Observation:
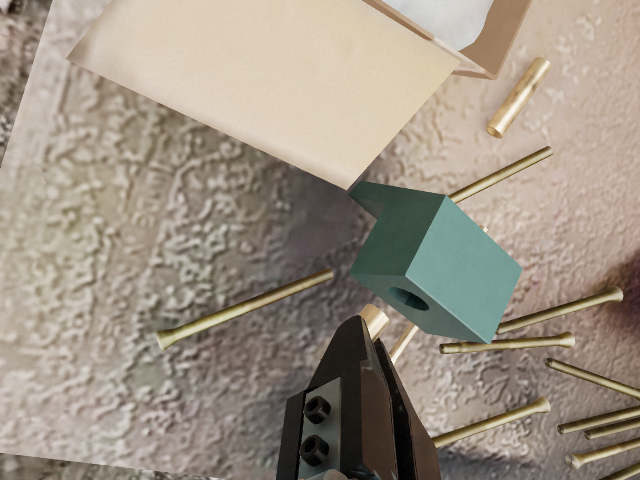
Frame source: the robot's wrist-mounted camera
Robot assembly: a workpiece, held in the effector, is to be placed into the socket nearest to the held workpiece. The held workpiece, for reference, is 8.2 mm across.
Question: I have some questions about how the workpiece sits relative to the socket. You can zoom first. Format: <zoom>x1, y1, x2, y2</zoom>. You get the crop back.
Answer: <zoom>340, 210, 470, 340</zoom>
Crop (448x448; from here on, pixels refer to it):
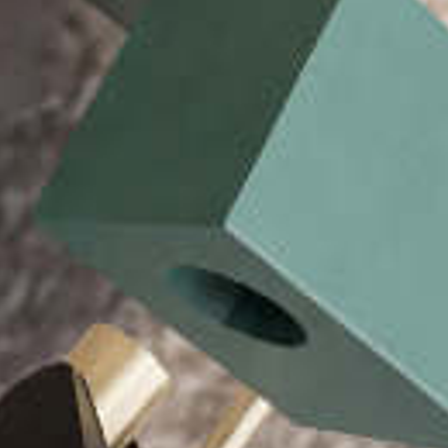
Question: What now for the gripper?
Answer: Swing the workpiece's rear end 12° right and 2° farther from the camera, pivoting on its leading end. Shift the workpiece 5.9 mm right and 10.5 mm farther from the camera. Then push it straight in.
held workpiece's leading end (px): [132, 357]
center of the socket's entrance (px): [235, 306]
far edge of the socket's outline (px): [224, 325]
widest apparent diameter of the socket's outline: 159 px
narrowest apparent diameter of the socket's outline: 45 px
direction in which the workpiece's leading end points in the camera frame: [0.65, -0.69, 0.30]
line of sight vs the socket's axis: 73°
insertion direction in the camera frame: [0.48, -0.82, 0.31]
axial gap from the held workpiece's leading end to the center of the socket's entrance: 11.2 mm
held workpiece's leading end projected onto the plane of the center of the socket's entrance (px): [190, 243]
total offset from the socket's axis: 12.0 mm
